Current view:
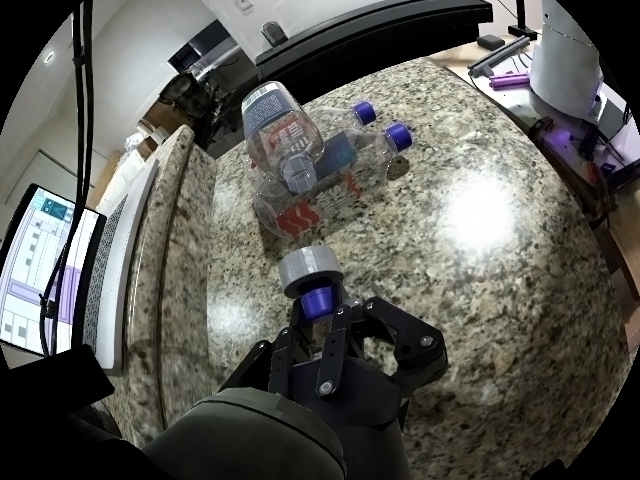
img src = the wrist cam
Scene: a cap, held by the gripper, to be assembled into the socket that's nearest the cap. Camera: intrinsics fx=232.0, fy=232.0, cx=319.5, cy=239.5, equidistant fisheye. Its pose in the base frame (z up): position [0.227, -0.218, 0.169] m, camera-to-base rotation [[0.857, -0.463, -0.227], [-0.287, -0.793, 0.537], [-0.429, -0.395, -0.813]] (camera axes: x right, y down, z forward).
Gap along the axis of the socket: 7.1 mm
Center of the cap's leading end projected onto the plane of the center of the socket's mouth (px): (315, 287)

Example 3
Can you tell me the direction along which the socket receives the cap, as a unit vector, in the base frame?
[0.00, 1.00, 0.00]
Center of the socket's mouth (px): (314, 286)
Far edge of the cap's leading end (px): (319, 300)

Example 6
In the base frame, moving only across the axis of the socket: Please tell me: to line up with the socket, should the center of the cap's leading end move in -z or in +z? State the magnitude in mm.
3.1 mm +z

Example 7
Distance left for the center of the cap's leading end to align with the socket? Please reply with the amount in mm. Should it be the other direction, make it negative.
0.6

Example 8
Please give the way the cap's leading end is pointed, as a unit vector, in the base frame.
[0.00, 1.00, 0.00]
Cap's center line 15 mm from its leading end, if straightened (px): (323, 312)

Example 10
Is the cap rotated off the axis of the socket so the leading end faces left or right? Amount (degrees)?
0°
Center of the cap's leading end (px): (318, 295)
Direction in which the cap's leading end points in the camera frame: [-0.29, -0.79, 0.53]
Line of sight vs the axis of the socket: 68°

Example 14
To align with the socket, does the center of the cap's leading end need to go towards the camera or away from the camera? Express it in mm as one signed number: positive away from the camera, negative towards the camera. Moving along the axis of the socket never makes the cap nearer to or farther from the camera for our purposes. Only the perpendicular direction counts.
-3.0
